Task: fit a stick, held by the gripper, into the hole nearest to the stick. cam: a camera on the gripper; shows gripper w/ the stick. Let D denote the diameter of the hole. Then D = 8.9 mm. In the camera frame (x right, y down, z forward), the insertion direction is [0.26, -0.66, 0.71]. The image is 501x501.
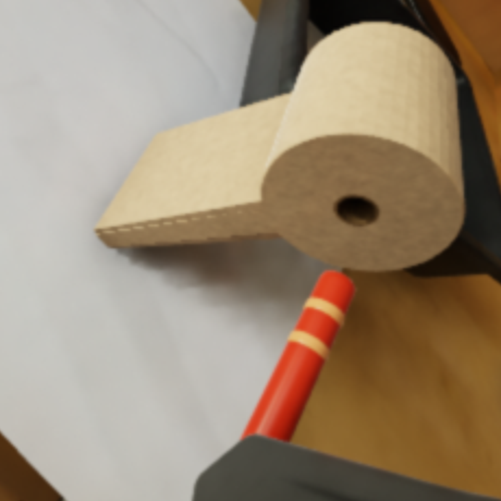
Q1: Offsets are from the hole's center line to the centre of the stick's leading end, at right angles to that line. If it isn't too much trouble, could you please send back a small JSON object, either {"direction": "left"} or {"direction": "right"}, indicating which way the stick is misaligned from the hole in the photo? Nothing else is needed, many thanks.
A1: {"direction": "left"}
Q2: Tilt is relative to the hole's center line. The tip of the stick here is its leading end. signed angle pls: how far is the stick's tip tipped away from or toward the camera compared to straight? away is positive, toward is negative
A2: -8°
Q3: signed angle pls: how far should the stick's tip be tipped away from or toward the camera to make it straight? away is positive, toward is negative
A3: +8°
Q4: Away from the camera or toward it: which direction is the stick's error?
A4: Toward the camera.
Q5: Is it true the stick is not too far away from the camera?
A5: Yes
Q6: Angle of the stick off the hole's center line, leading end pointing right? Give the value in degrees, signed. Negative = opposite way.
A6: 14
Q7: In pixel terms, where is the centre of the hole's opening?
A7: (356, 210)
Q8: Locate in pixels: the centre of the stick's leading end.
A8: (340, 278)
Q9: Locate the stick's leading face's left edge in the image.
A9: (322, 271)
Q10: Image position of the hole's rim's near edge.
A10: (358, 197)
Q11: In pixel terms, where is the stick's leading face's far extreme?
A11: (339, 287)
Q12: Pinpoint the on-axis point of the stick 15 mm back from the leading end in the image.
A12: (307, 349)
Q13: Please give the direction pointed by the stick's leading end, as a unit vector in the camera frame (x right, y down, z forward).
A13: [0.48, -0.69, 0.54]
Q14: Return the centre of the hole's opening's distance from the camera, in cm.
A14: 11.5 cm
